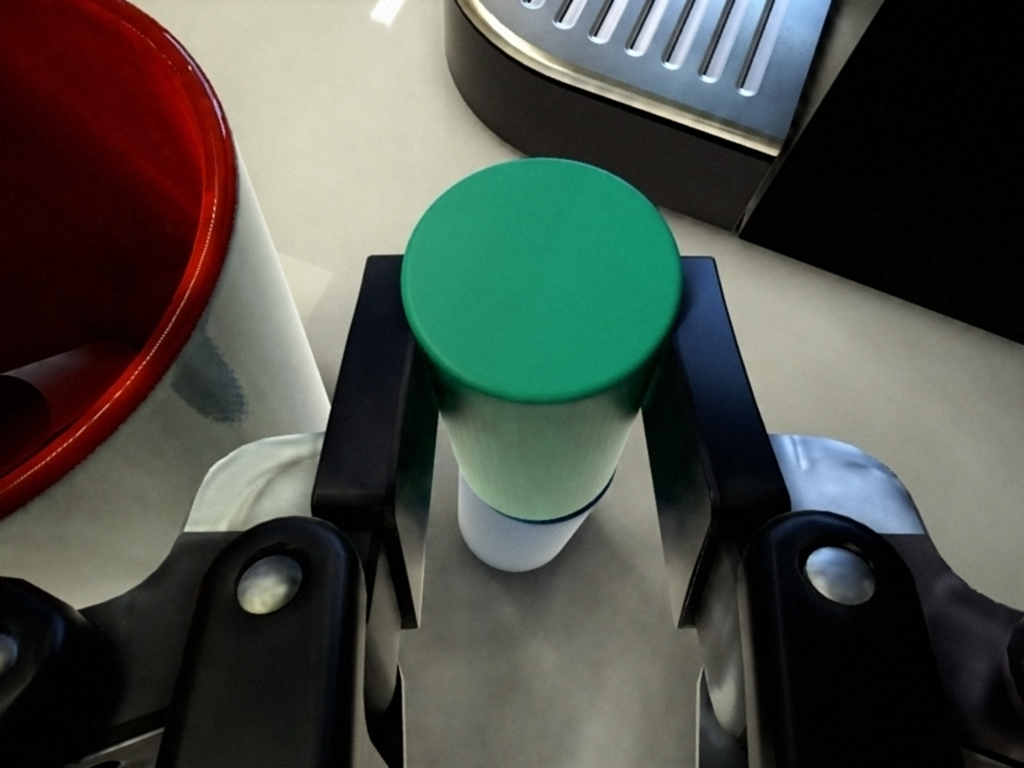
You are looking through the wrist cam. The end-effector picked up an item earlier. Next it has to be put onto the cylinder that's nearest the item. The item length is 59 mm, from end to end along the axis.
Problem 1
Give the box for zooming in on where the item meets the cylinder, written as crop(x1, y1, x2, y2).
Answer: crop(320, 200, 760, 640)
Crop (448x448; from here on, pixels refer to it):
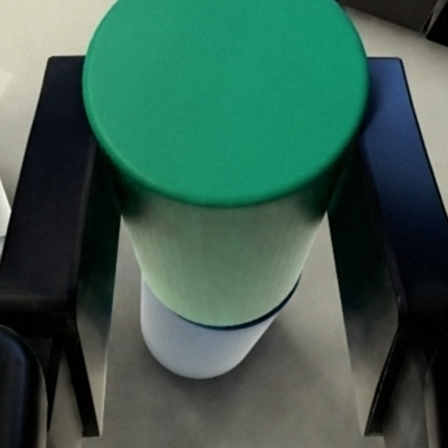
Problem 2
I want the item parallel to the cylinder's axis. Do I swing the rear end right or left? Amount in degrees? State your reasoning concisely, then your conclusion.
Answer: Leading end at (221, 244)
50 mm back along its center line: (224, 112)
If it were straight, that would be at (264, 106)
The difference has a component of 36.7 px left
At about 8.87 px/mm, that's 36.7 / 8.87 = 4.1 mm
Its rear end leans asin(4.1 / 50) = 5° that way, so its leading end points right
Final answer: Right, 5°
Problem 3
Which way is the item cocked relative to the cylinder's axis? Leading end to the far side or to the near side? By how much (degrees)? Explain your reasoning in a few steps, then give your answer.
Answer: Leading end at (221, 244)
50 mm back along its center line: (224, 112)
If it were straight, that would be at (264, 106)
The difference has a component of 16.5 px to the near side
At about 7.78 px/mm, that's 16.5 / 7.78 = 2.1 mm
Its rear end leans asin(2.1 / 50) = 2° that way, so its leading end points to the far side
Final answer: Far side, 2°
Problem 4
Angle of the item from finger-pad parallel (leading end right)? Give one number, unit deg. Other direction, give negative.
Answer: 1
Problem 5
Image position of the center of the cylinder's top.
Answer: (223, 247)
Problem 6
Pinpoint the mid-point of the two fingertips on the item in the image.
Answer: (222, 112)
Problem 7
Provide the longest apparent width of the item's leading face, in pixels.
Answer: 167 px
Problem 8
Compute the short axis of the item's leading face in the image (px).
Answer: 158 px
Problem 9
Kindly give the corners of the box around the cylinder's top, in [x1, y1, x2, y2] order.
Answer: [142, 172, 304, 330]
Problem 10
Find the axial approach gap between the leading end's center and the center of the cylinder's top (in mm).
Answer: 3.1 mm
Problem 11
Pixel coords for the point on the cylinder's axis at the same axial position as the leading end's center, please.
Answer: (225, 242)
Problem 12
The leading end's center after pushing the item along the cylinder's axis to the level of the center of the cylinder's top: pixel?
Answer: (219, 249)
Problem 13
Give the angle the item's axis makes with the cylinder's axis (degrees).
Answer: 5°
